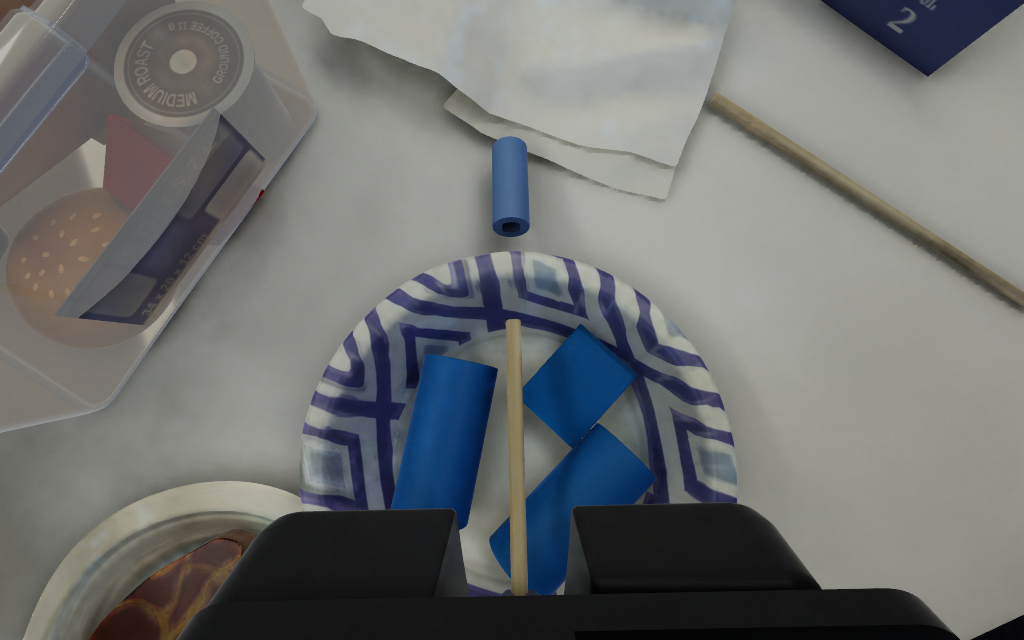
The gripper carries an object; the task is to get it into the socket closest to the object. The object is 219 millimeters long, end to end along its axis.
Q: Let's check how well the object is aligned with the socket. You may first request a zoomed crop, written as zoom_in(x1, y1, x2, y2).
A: zoom_in(400, 160, 680, 440)
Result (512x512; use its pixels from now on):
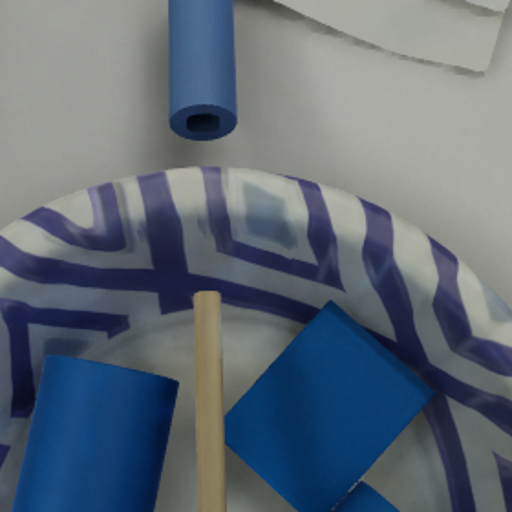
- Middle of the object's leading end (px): [207, 294]
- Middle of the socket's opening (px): [203, 123]
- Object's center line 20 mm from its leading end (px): [209, 395]
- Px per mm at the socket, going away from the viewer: 2.5
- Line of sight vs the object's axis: 71 degrees
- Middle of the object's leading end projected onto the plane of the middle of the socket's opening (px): [203, 114]

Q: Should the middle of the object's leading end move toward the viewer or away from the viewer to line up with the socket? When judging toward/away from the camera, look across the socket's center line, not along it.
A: Away
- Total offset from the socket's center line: 3.3 mm
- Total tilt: 1 degree
